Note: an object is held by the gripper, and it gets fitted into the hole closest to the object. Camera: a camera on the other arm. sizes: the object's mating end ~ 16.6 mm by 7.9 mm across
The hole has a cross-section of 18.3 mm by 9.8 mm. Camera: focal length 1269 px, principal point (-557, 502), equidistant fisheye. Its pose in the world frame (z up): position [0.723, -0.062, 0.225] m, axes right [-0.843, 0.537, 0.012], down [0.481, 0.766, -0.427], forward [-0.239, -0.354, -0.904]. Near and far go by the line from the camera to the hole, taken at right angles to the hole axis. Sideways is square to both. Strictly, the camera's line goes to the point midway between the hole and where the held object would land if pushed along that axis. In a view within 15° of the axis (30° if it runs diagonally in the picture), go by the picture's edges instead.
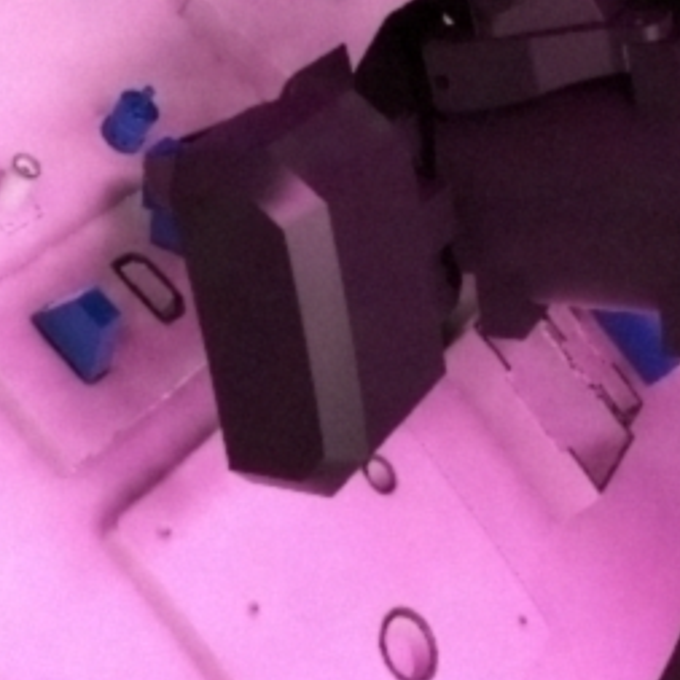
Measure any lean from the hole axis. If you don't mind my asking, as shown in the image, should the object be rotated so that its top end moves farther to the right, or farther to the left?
Its top end should move 26.5° farther to the right.
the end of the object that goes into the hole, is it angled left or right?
right
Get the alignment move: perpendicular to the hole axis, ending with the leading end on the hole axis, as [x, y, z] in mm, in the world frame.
[-0.8, -0.4, 0.0]
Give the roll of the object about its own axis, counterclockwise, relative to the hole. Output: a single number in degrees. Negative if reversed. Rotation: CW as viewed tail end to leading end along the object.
5.0
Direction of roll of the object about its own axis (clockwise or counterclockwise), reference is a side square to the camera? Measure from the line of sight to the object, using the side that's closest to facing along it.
Clockwise
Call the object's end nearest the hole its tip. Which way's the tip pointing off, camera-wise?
Toward the camera.
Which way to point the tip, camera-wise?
Away from the camera.
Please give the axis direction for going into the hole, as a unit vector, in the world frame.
[0.00, 0.00, -1.00]
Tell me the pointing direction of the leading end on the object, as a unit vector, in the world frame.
[0.00, 0.45, -0.89]
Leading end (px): (182, 248)
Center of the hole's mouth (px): (151, 286)
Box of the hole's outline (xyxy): [122, 259, 176, 316]
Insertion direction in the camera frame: [-0.01, 0.43, 0.90]
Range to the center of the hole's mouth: 36.0 cm
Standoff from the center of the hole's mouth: 19 mm
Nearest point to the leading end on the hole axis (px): (182, 245)
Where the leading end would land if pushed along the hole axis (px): (151, 288)
